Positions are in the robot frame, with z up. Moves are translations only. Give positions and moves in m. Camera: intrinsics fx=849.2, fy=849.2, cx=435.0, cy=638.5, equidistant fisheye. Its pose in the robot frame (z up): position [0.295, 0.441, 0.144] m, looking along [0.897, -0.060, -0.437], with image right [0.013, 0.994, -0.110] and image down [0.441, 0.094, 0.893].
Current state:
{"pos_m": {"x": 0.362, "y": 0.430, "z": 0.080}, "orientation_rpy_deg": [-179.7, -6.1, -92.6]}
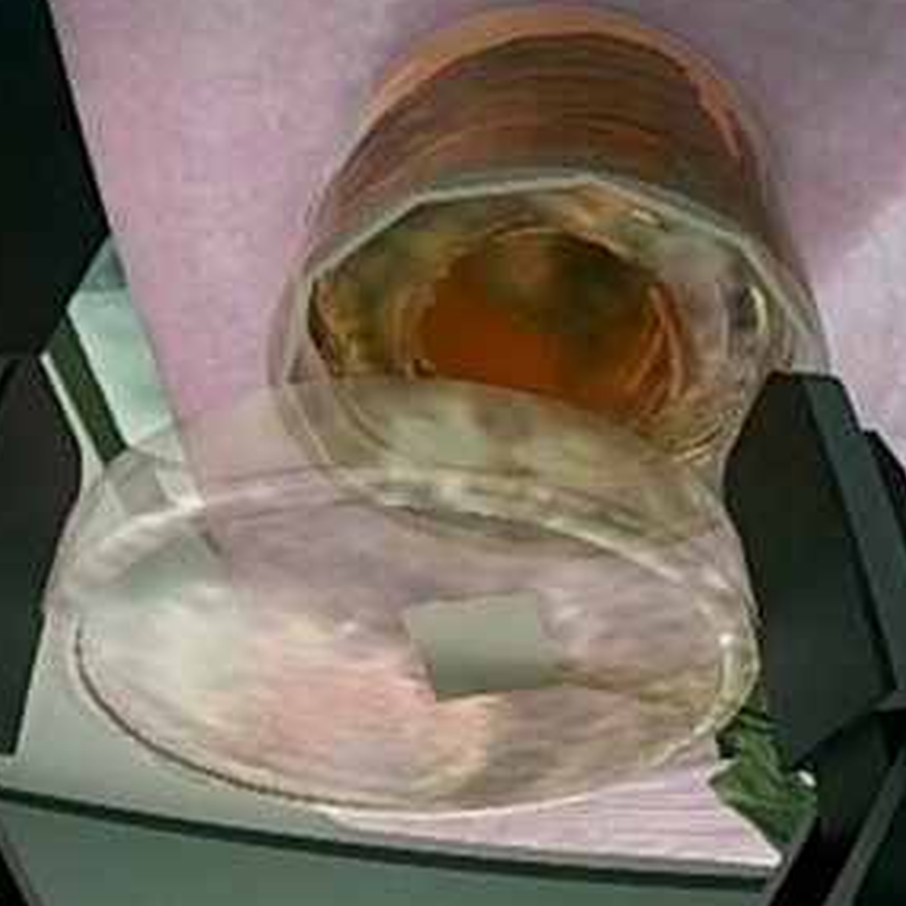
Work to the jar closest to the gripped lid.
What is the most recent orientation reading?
[-179.7, -6.1, -92.6]
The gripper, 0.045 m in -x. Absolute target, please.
{"x": 0.317, "y": 0.430, "z": 0.080}
